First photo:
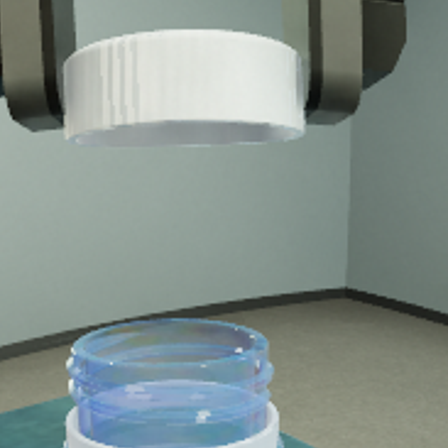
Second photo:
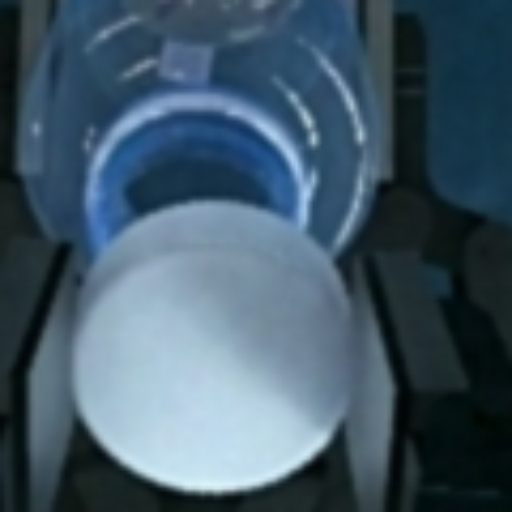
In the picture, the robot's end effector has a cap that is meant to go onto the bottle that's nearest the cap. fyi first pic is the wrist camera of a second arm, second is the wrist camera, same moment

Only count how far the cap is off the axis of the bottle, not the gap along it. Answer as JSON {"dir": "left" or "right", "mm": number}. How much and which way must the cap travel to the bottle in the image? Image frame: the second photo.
{"dir": "left", "mm": 2.9}
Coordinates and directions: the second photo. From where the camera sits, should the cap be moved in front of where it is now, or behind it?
behind
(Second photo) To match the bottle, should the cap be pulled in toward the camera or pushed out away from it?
Pushed out
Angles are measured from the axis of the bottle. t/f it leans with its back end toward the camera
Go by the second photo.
true
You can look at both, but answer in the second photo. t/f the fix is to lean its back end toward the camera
false
